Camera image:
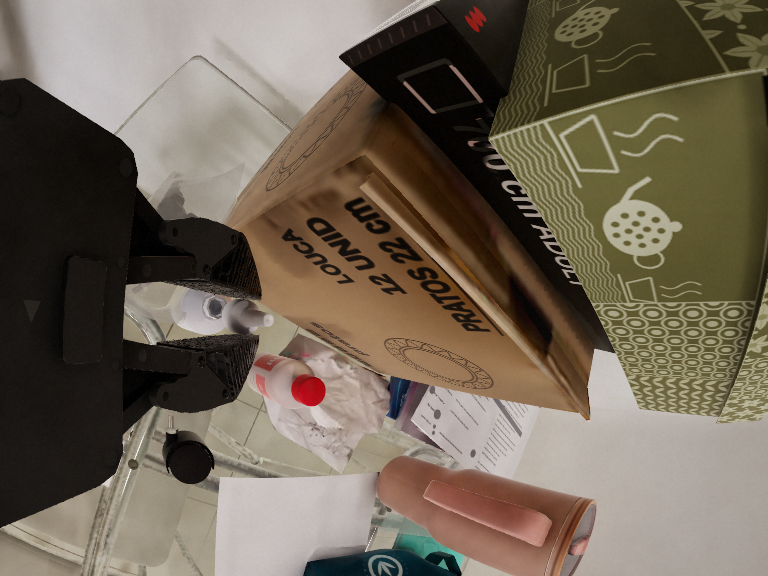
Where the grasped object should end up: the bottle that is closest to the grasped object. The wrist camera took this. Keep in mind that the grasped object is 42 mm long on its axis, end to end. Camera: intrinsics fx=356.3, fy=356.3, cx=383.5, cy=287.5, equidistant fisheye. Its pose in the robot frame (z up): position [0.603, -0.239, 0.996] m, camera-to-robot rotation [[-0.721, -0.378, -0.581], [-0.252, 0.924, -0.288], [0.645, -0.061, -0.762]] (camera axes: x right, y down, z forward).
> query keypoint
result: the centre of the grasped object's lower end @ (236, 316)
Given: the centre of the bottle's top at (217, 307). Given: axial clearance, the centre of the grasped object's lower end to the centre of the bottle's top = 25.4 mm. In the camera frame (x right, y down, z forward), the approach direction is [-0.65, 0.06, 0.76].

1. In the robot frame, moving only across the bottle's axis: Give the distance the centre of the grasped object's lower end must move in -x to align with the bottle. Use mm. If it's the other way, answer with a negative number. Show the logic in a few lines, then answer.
Move right ≈ -5.6 mm, along [-0.94, -0.33, 0.00]
Move down in the image ≈ -5.2 mm, along [-0.33, 0.94, 0.00]
x: -5.6 × -0.94 + -5.2 × -0.33 = 7.0 mm
Final answer: -7.0

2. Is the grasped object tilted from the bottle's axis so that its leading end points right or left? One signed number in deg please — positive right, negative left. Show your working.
Leading end at (236, 316)
30 mm back along its center line: (258, 318)
If it were straight, that would be at (253, 316)
The difference has a component of 4.7 px right
At about 1.87 px/mm, that's 4.7 / 1.87 = 2.5 mm
Its back end leans asin(2.5 / 30) = 5° that way, so its leading end points left
Final answer: -5

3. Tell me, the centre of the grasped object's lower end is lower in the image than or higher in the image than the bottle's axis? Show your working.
Leading end at (236, 316), bottle at (217, 307)
Gap along the axis ≈ 25.4 mm
Pushed straight on, it lands at (225, 315)
Its miss has a component of 8.2 px down in the image
Scale that way ≈ 1.59 px/mm
Offset = 8.2 / 1.59 = 5.2 mm
Final answer: Lower

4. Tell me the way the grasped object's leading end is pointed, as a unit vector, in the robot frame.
[0.09, 0.00, -1.00]

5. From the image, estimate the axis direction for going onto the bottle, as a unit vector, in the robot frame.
[0.00, 0.00, -1.00]

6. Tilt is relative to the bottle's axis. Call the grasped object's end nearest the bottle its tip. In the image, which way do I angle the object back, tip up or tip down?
Tip down

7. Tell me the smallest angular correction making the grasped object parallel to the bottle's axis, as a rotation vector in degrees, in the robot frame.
[0, 5, 0]

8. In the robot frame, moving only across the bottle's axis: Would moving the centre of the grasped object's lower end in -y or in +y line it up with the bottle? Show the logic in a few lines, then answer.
Move right ≈ -5.6 mm, along [-0.94, -0.33, 0.00]
Move down in the image ≈ -5.2 mm, along [-0.33, 0.94, 0.00]
y: -5.6 × -0.33 + -5.2 × 0.94 = -3.0 mm
Final answer: -y
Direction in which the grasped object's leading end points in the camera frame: [-0.71, 0.02, 0.71]
